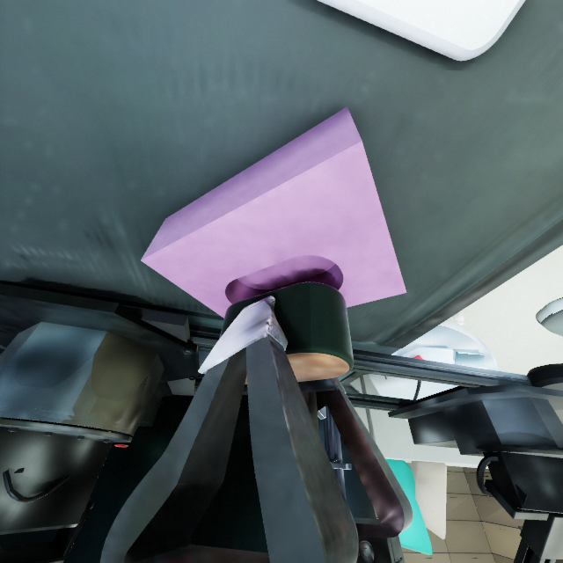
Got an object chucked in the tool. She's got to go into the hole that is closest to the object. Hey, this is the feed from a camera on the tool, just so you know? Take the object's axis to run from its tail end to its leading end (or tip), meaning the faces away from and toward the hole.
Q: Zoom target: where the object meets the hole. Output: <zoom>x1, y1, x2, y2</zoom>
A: <zoom>150, 140, 410, 400</zoom>
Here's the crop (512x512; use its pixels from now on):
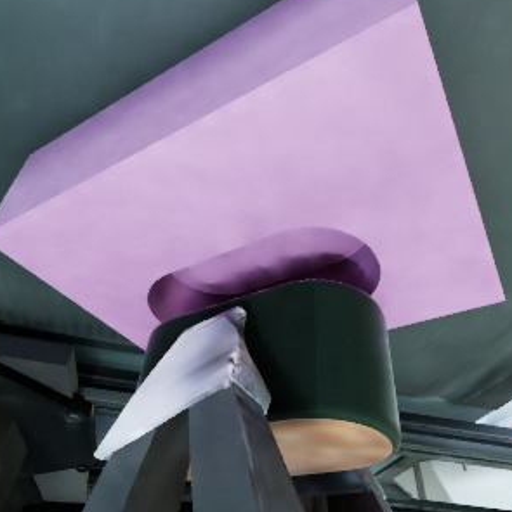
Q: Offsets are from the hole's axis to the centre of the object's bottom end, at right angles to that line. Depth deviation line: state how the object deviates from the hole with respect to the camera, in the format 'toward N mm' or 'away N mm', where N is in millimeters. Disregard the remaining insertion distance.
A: away 4.4 mm
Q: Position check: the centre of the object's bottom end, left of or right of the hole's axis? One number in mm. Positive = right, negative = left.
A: 1.4
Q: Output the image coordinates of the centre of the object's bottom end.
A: [260, 334]
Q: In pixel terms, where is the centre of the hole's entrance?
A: [257, 294]
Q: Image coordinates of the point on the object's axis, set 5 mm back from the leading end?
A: [259, 349]
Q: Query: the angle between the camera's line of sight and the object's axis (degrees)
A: 58.1 degrees
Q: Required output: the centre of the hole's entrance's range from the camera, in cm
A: 13.2 cm
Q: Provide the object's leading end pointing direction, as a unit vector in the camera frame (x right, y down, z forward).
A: [0.06, -0.78, 0.63]
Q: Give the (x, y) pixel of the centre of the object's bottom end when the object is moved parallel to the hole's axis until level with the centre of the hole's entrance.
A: [262, 303]
